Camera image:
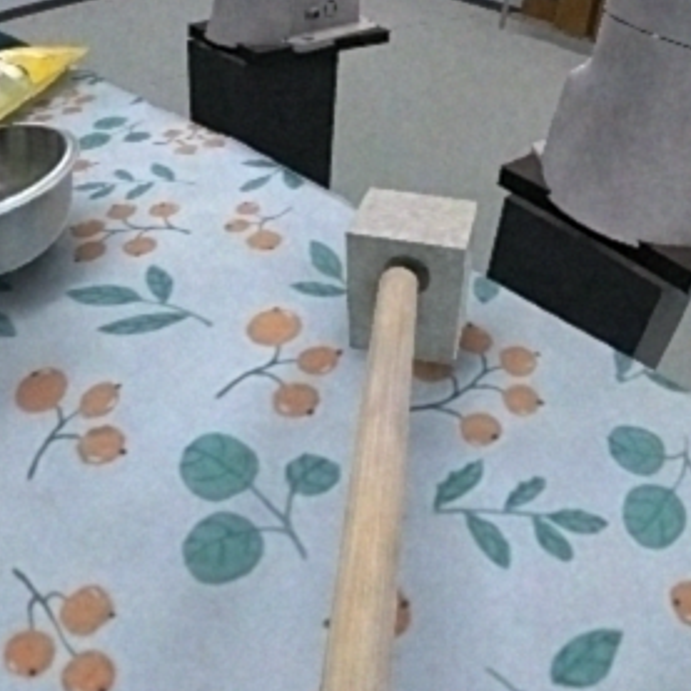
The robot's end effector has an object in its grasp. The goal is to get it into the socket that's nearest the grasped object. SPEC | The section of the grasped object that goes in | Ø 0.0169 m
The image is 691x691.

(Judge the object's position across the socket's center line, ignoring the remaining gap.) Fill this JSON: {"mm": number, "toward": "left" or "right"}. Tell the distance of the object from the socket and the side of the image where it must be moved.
{"mm": 2, "toward": "right"}
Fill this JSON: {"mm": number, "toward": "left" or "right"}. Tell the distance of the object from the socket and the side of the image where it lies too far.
{"mm": 2, "toward": "left"}
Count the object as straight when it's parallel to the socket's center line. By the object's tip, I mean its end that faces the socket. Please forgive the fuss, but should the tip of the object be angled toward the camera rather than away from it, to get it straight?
Yes
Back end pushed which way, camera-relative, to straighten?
Away from the camera.
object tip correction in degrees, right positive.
8
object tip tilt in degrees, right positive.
-8
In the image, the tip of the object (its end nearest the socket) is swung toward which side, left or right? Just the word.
left
